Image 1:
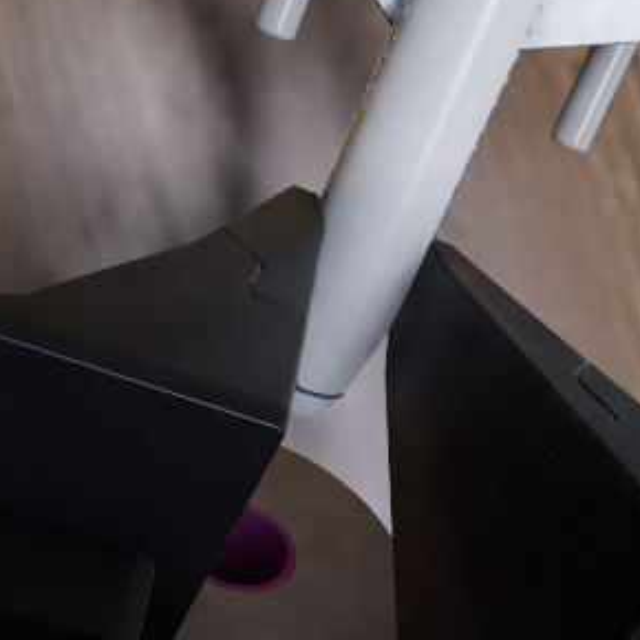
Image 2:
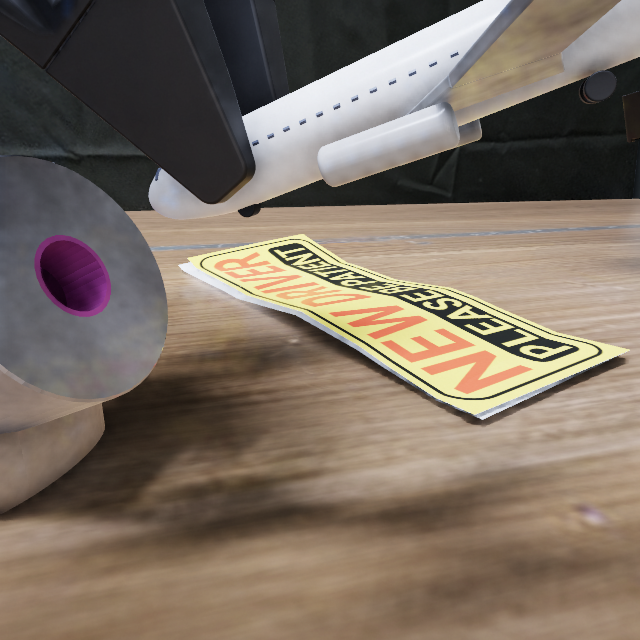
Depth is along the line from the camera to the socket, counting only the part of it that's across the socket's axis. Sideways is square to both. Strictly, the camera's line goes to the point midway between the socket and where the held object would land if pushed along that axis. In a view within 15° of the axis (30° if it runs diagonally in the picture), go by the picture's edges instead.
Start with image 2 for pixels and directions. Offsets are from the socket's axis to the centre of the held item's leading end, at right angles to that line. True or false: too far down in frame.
False

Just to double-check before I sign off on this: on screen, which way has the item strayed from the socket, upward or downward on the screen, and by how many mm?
Upward, 6 mm

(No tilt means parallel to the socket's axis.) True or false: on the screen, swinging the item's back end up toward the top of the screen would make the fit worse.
False

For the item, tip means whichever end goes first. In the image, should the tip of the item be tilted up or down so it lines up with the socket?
down

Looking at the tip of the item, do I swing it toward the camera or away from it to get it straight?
Toward
